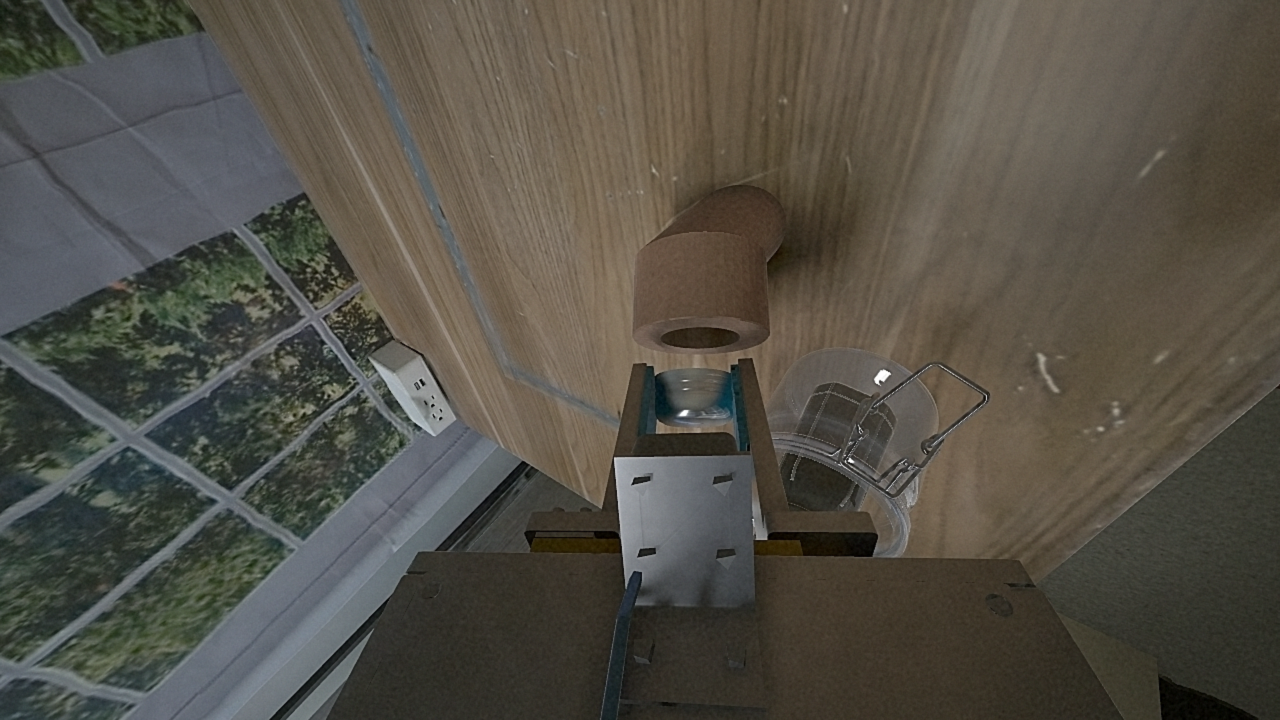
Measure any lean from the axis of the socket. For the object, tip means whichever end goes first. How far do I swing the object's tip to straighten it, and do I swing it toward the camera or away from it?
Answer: 2°, toward the camera

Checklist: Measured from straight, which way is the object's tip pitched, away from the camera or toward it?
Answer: The tip is pitched 2° away from the camera.

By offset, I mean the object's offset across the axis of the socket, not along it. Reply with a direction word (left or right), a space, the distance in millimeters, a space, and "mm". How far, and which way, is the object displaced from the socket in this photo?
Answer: left 3 mm

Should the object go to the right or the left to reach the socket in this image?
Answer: The right

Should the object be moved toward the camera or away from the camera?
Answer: away from the camera

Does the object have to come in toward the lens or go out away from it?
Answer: out
